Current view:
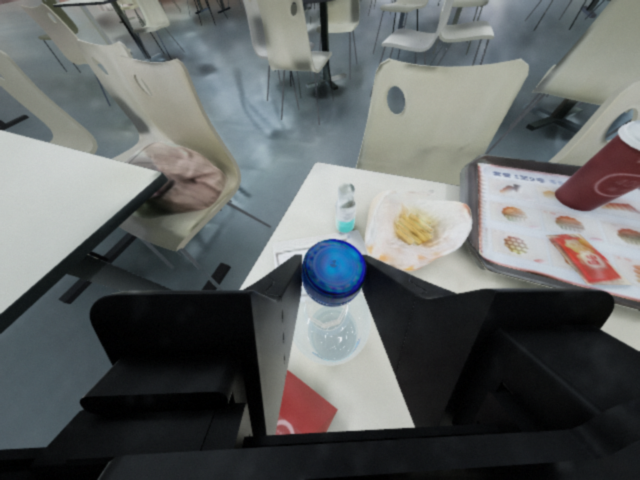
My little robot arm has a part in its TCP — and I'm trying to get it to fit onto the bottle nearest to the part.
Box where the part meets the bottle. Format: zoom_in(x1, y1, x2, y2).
zoom_in(270, 230, 390, 350)
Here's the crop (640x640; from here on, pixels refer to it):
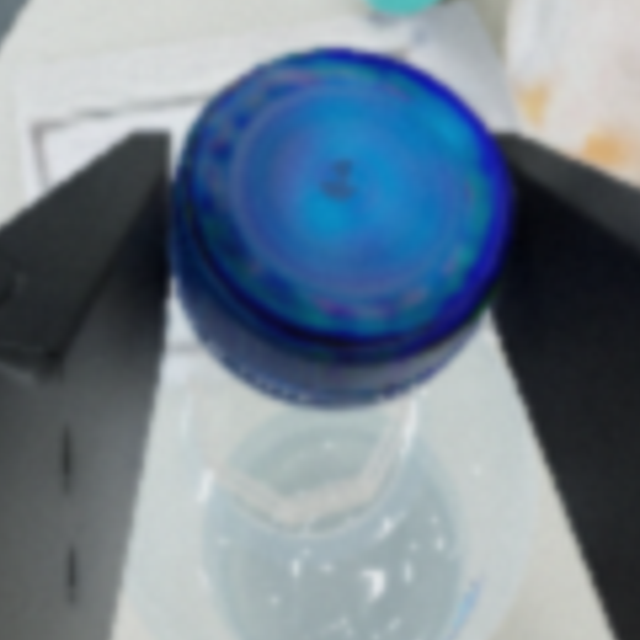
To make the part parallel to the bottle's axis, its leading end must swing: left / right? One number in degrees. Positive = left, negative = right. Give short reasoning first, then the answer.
Leading end at [327, 252]
10 mm back along its center line: [339, 211]
If it were straight, that would be at [324, 215]
The difference has a component of 16.4 px right
At about 10.54 px/mm, that's 16.4 / 10.54 = 1.6 mm
Its top leans asin(1.6 / 10) = 9° that way, so its leading end points left
So: -9
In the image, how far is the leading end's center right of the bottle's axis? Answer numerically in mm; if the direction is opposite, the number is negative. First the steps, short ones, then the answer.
Leading end at [327, 252], bottle at [297, 389]
Gap along the axis ≈ 25.5 mm
Pushed straight on, it lands at [335, 325]
Its miss has a component of 47.5 px right
Scale that way ≈ 8.17 px/mm
Offset = 47.5 / 8.17 = 5.8 mm
So: 5.8
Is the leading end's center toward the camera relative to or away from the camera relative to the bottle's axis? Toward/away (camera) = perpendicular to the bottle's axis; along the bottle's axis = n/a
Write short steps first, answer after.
Leading end at [327, 252], bottle at [297, 389]
Gap along the axis ≈ 25.5 mm
Pushed straight on, it lands at [335, 325]
Its miss has a component of 57.0 px away from the camera
Scale that way ≈ 8.24 px/mm
Offset = 57.0 / 8.24 = 6.9 mm
So: Away
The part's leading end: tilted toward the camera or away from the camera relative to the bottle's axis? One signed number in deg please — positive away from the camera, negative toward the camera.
-1
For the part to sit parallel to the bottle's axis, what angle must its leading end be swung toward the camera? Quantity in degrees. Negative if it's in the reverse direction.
-1
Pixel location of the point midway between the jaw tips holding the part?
[303, 178]
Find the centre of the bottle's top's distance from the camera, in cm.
13.1 cm
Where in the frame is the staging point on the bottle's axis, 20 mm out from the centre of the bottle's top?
[286, 343]
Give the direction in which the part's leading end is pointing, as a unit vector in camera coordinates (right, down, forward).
[-0.07, 0.55, 0.83]
